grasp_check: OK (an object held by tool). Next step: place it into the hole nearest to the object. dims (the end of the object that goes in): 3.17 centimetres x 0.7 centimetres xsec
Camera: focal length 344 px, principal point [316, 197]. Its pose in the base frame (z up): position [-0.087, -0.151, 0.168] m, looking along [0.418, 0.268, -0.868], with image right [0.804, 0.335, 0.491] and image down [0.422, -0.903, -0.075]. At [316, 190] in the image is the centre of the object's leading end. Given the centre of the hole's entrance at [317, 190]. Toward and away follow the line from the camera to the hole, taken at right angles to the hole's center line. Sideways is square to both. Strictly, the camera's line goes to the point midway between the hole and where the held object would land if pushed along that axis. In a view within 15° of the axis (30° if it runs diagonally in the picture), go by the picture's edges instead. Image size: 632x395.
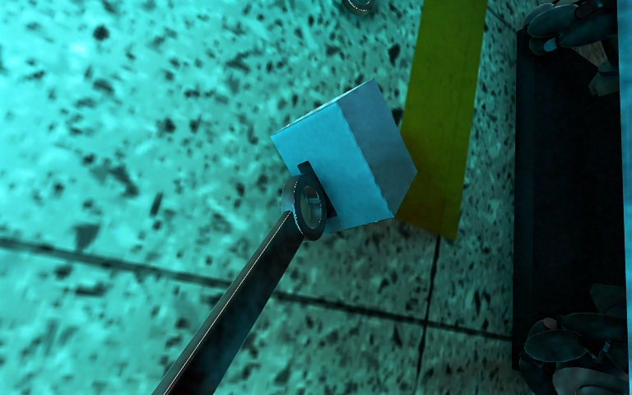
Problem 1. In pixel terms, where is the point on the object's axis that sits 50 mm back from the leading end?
[274, 255]
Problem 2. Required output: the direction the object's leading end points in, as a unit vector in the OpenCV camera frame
[0.33, -0.52, 0.79]
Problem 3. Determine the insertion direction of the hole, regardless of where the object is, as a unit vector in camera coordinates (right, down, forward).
[0.43, -0.46, 0.78]
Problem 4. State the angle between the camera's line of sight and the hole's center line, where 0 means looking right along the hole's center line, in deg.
37.8 deg
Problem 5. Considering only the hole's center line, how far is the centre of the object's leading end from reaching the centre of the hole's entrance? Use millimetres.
1 mm
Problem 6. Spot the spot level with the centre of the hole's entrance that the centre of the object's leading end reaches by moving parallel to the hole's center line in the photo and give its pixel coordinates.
[317, 189]
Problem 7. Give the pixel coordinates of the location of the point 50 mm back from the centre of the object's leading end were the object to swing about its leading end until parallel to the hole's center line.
[262, 246]
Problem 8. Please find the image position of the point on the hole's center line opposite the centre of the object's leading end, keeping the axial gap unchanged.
[316, 191]
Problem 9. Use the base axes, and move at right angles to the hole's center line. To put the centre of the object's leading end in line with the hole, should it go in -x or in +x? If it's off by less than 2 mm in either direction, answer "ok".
ok
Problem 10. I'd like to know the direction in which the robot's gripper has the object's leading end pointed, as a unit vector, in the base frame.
[0.38, 0.79, -0.48]
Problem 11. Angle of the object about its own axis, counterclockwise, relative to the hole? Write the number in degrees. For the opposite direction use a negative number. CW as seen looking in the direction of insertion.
-11.4
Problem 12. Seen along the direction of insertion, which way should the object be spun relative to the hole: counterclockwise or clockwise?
It should be spun counterclockwise.
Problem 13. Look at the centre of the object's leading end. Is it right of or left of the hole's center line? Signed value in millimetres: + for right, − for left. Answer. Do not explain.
0
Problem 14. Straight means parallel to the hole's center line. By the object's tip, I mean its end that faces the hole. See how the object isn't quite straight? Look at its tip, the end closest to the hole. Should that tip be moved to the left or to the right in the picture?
Right
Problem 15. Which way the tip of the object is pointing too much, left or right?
It points too much to the left.
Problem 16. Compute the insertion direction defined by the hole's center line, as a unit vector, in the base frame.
[0.48, 0.76, -0.43]
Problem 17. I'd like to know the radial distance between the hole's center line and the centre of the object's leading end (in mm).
0 mm
